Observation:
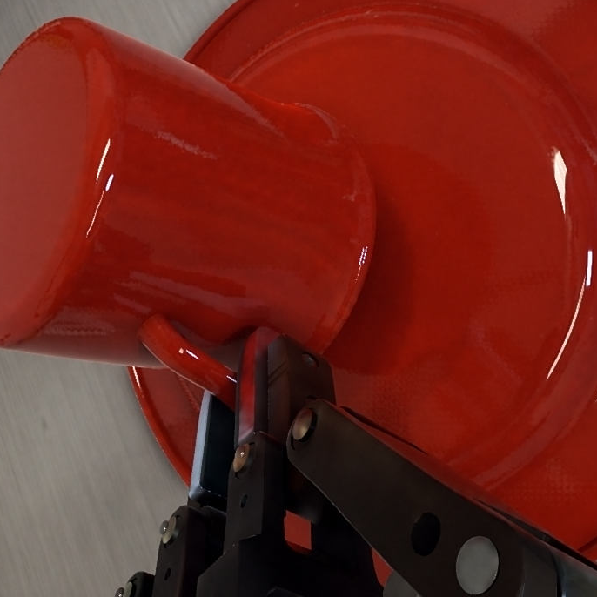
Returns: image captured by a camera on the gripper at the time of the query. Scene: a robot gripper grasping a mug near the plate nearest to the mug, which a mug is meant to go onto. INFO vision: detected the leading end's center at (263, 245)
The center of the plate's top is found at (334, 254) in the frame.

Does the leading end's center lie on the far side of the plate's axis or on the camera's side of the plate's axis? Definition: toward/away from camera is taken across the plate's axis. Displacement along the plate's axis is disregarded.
far side
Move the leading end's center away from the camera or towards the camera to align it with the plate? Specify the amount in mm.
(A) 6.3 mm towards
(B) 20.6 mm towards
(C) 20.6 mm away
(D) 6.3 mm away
A
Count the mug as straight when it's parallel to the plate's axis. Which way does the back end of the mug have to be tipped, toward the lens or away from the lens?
Toward the lens
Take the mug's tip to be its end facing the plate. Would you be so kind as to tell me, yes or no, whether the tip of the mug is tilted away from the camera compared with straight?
No
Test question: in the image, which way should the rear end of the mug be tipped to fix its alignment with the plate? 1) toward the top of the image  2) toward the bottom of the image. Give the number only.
2
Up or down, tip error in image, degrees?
Down 5.9°
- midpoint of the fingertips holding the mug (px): (266, 372)
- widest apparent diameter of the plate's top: 394 px
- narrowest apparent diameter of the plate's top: 351 px
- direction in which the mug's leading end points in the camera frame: [0.67, 0.18, 0.71]
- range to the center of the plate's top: 24.5 cm
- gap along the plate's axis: 36.4 mm
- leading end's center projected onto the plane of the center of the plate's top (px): (319, 252)
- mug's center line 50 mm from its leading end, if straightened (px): (154, 230)
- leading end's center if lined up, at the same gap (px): (280, 247)
